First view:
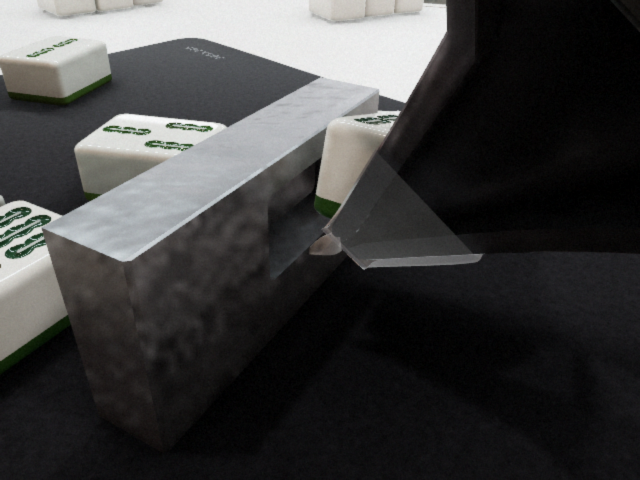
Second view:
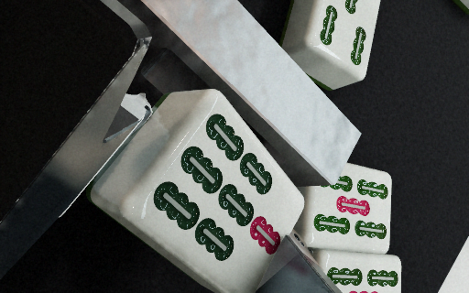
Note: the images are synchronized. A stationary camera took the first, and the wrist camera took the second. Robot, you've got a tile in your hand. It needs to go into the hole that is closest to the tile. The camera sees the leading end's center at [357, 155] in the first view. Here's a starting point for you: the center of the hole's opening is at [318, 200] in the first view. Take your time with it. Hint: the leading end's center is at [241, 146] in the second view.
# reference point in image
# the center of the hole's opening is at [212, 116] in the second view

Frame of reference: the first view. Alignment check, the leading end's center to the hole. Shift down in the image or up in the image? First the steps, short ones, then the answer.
Leading end at [357, 155], hole at [318, 200]
Gap along the axis ≈ 5.9 mm
Pushed straight in, it lands at [336, 150]
Its miss has a component of 52.4 px up in the image
Scale that way ≈ 3.94 px/mm
Offset = 52.4 / 3.94 = 13.3 mm
Answer: Down
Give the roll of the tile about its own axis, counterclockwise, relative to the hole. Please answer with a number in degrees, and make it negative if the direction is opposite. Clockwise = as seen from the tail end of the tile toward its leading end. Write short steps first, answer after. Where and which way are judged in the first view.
Across its leading end, its midline runs from [349, 196] to [365, 112]
Matched to the hole, that would run from [354, 193] to [360, 114]
So it's rolled about 16° clockwise
Answer: -16
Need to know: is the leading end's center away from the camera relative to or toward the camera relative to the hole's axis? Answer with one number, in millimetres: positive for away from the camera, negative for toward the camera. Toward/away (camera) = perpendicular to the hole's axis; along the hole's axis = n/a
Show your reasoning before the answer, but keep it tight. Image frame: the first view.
The first view: leading end at [357, 155], hole at [318, 200]
The second view: leading end at [241, 146], hole at [212, 116]
Let g be the gap along the axis, d the offset away from the first view's camera, and s the offset downward in the first view
s ≈ -13.3 mm
In the first view it looks 6.0 mm out along the axis: 0.91 g + 0.42 d + 0.02 s = 6.0
In the second view it looks 10.9 mm across the axis (right is positive): 0.72 d - 0.69 s = 10.9
Solving: g = 5.8 mm, d = 2.4 mm
Answer: +2.4
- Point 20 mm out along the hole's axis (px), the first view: [391, 221]
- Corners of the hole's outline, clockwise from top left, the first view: [267, 197], [360, 127], [355, 201], [270, 283]
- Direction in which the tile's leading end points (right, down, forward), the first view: [-0.87, -0.30, 0.39]
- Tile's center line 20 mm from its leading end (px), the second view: [199, 209]
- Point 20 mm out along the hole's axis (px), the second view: [171, 170]
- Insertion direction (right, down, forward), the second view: [0.51, -0.76, 0.40]
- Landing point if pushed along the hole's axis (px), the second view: [252, 130]
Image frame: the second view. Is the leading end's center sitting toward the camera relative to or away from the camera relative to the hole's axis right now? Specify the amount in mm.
Toward, 7.3 mm
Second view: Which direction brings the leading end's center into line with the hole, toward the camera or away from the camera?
Away
